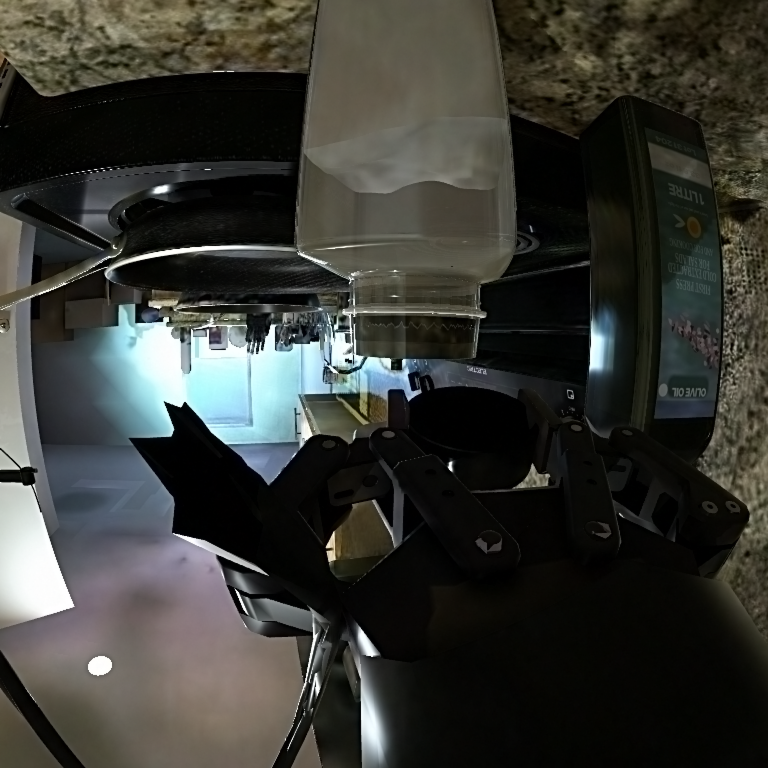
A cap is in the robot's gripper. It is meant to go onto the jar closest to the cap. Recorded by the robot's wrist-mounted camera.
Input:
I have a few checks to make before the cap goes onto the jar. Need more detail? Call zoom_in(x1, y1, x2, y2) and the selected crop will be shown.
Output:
zoom_in(300, 170, 720, 590)
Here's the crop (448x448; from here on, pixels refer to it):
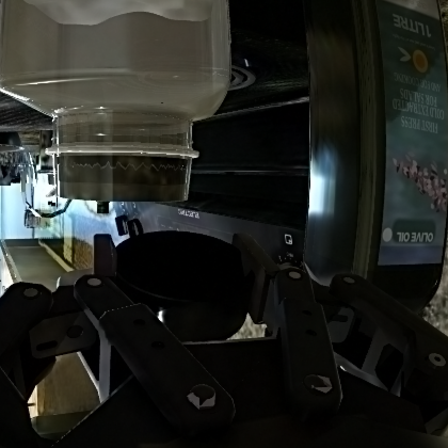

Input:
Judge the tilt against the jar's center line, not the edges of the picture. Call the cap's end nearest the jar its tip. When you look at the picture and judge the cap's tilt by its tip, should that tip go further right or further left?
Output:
The tip should go further left.

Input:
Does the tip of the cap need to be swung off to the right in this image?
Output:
No.

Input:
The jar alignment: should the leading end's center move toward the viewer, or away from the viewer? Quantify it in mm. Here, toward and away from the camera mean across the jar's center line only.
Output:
Unclear from this view: somewhere between 12 mm toward and 5 mm away. A closer look or another angle would help.

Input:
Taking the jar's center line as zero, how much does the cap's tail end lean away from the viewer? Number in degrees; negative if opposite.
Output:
16

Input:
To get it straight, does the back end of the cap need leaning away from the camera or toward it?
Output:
Toward the camera

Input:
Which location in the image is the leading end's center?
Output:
[183, 260]

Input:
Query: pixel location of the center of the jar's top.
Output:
[121, 197]

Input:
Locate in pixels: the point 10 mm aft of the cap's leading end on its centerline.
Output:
[180, 284]

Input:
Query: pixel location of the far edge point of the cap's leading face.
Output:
[180, 230]

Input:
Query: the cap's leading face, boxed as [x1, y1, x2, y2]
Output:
[108, 230, 256, 303]

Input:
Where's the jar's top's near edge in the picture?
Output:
[114, 201]

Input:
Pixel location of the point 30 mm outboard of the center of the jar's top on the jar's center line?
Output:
[119, 276]

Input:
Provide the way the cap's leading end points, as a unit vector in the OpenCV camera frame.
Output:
[0.00, -0.91, -0.41]

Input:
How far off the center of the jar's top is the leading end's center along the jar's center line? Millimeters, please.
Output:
23 mm

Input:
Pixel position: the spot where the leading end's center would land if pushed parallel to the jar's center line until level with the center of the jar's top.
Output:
[185, 199]
